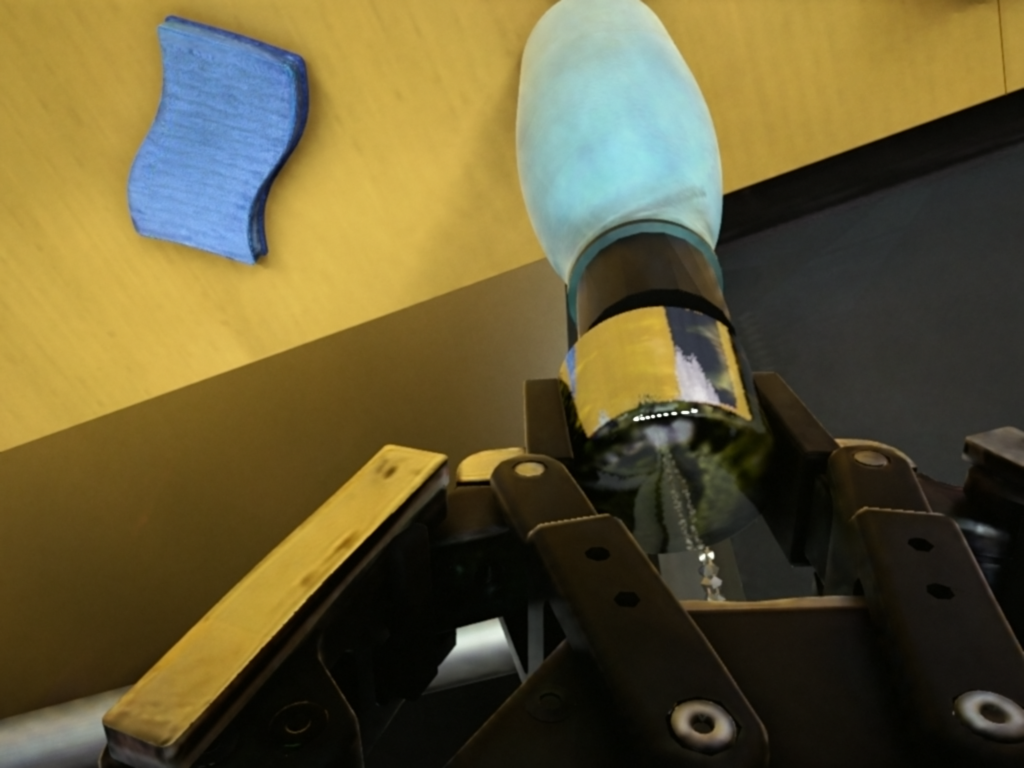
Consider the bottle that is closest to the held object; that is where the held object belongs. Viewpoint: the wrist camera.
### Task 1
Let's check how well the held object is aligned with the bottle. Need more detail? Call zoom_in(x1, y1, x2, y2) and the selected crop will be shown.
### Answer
zoom_in(490, 230, 810, 550)
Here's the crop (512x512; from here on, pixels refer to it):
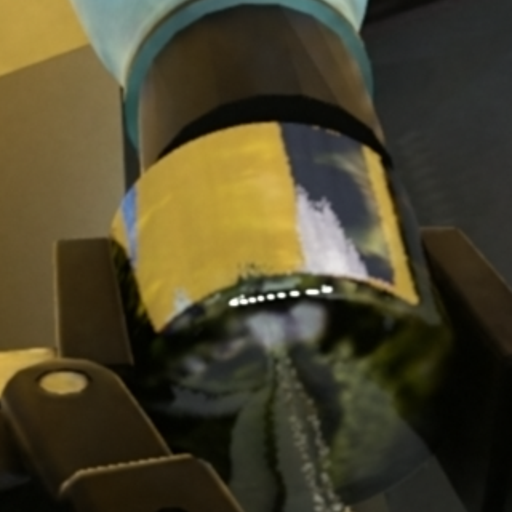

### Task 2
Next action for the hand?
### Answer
Tilt the held object's tail end 7° toward the camera, pivoting on its leading end. Shift the held object 2.4 mm right. Then slide it straight on.

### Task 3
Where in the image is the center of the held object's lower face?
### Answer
[258, 244]

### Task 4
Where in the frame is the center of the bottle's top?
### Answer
[269, 206]

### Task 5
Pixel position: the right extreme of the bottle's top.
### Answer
[398, 180]

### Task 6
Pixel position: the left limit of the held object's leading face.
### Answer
[111, 273]

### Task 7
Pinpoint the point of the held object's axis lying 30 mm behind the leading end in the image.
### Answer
[291, 418]

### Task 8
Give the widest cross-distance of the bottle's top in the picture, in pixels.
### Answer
255 px

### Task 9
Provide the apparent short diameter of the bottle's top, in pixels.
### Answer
210 px

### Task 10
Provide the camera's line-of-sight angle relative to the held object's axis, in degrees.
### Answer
41°

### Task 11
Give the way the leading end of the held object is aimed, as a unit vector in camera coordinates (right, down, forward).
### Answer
[0.01, -0.65, 0.76]

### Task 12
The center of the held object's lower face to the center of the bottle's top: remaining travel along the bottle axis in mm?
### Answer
8.0 mm

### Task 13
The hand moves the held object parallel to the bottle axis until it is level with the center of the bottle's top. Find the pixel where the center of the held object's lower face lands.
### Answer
[252, 211]

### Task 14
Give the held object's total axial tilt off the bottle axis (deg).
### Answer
7°
